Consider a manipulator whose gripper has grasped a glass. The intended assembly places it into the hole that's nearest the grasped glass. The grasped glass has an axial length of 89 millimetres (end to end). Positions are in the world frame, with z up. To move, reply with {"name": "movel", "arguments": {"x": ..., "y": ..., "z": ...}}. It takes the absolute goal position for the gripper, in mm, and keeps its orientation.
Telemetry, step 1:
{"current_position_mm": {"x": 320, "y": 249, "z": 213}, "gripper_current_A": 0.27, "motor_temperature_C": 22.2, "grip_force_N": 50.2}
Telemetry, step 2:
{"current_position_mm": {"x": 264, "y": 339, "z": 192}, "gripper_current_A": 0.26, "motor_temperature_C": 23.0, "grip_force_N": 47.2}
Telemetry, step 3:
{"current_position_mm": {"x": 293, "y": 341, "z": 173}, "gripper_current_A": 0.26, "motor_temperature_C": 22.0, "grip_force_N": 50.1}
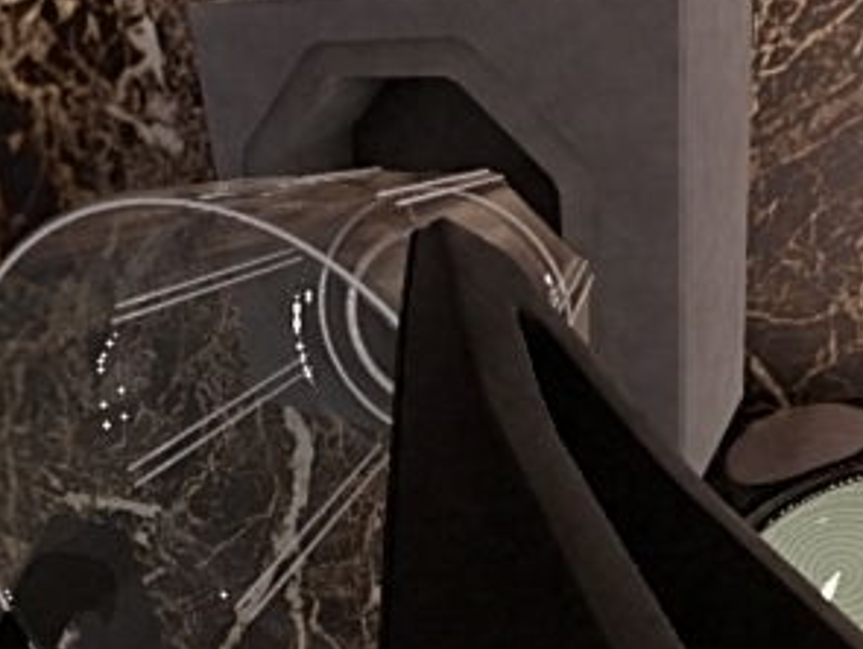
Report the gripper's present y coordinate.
341 mm
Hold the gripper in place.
{"name": "movel", "arguments": {"x": 293, "y": 341, "z": 173}}
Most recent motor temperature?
22.0 C
